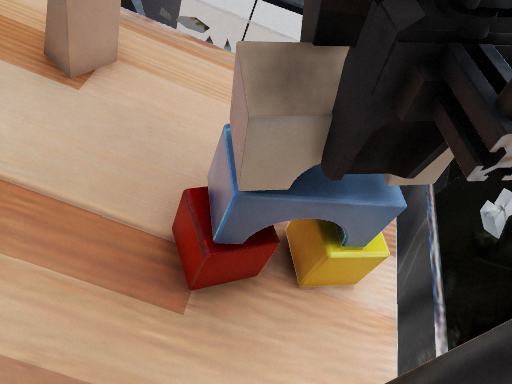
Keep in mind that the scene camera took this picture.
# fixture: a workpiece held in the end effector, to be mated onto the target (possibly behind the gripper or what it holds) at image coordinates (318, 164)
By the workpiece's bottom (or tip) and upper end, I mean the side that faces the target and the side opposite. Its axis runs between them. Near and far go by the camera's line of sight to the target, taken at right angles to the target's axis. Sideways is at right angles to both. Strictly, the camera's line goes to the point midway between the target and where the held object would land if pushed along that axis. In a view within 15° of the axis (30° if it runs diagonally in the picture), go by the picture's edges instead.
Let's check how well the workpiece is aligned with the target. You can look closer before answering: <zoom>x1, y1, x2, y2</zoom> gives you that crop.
<zoom>180, 30, 480, 330</zoom>
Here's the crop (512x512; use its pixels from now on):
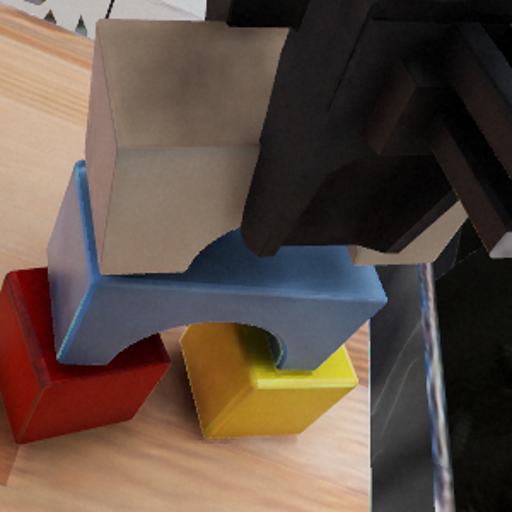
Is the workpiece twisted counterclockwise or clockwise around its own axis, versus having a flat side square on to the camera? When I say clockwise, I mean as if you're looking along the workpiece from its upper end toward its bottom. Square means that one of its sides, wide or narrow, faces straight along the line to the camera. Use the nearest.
counterclockwise
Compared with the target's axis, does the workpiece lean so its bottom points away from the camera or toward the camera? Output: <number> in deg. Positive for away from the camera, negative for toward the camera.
+6
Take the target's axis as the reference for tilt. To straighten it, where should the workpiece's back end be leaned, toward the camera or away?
It should be leaned away from the camera.
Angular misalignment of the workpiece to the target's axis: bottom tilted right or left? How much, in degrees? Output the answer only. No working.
9° right
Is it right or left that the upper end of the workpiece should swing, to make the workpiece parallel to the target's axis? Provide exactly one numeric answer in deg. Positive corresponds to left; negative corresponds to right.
-9
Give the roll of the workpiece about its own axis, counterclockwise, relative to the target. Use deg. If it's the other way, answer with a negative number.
-1
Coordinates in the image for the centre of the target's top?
(236, 229)
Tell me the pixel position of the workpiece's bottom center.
(254, 207)
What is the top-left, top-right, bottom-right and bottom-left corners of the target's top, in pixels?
(77, 156), (346, 190), (392, 300), (93, 279)
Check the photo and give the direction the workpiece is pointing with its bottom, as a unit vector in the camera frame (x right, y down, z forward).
[-0.11, 0.59, 0.80]
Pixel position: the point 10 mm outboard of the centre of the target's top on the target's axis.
(259, 194)
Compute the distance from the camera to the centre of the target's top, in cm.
14.0 cm
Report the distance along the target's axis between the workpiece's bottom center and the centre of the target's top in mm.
6.8 mm
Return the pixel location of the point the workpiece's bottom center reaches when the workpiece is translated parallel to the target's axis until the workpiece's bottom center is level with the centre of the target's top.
(239, 230)
